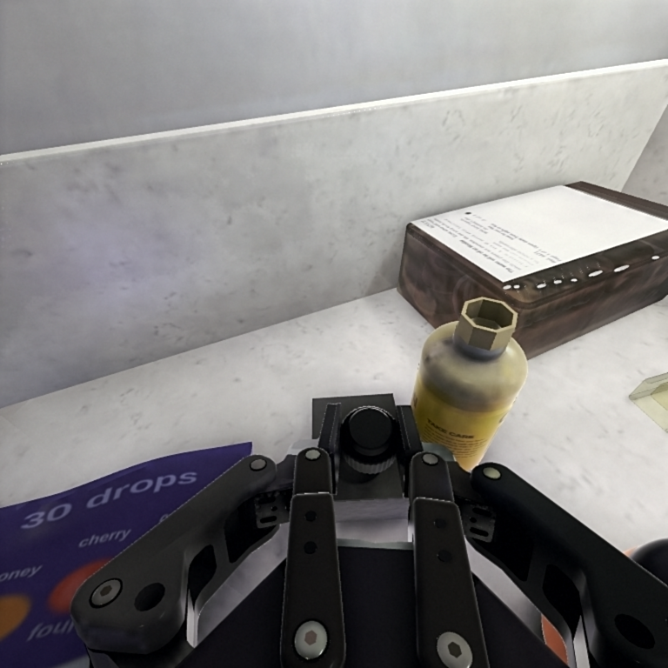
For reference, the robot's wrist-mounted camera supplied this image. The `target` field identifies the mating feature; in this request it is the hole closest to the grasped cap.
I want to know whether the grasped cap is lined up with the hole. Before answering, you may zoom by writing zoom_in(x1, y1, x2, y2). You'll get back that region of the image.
zoom_in(280, 390, 430, 540)
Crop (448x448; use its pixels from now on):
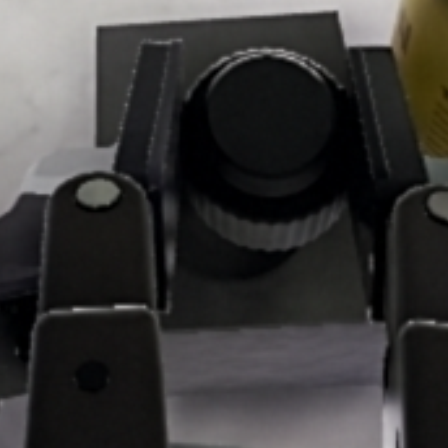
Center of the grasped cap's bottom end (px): [266, 162]
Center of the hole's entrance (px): [227, 194]
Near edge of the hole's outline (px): [224, 281]
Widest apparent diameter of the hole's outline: 173 px
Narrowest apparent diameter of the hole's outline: 162 px
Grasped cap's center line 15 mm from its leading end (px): [268, 126]
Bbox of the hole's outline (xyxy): [141, 118, 313, 280]
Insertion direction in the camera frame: [0.05, 0.72, 0.69]
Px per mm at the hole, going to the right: 5.8
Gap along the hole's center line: 17.6 mm
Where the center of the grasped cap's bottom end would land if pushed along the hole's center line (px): [264, 212]
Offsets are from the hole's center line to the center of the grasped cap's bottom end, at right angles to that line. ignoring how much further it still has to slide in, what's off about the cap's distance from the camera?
it's too close
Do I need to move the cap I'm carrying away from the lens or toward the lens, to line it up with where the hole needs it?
I need to move it away from the lens.
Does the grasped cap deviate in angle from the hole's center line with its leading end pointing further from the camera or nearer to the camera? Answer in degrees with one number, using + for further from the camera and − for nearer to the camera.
8
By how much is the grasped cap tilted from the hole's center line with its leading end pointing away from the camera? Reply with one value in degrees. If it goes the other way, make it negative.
8
